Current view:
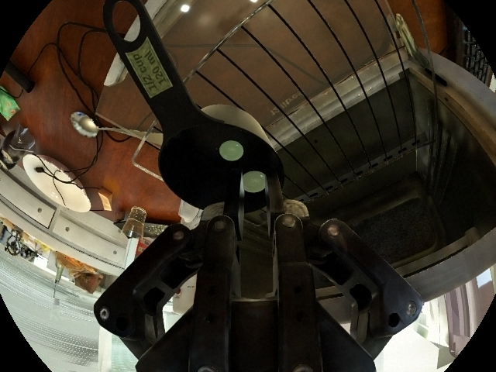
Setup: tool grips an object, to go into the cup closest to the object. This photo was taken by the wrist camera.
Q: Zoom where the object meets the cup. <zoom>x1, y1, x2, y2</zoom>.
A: <zoom>110, 30, 400, 320</zoom>
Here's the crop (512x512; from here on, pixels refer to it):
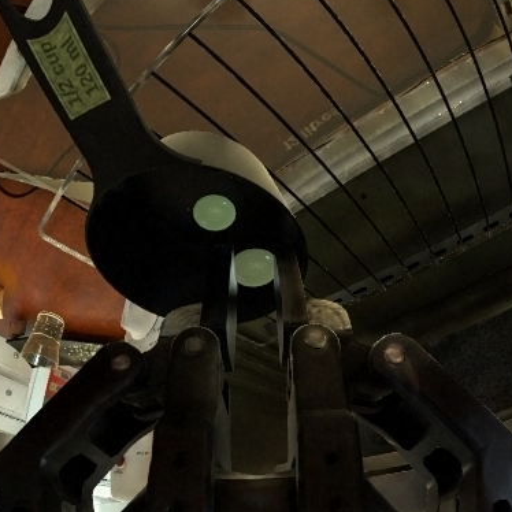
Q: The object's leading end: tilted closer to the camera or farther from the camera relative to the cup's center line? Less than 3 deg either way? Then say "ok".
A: ok
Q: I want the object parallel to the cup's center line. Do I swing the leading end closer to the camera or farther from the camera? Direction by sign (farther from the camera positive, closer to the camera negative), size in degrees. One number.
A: -1
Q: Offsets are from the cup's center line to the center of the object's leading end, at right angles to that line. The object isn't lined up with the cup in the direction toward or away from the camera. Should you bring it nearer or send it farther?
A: Farther
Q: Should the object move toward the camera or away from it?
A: away
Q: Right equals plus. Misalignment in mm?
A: 20.2 mm
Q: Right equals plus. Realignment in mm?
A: -20.2 mm
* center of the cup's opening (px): [198, 267]
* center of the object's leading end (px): [253, 261]
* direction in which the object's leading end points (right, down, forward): [0.00, -0.79, 0.62]
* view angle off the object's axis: 50 deg
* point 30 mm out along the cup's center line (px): [190, 339]
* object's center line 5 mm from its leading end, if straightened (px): [254, 272]
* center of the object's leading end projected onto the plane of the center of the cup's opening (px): [253, 257]
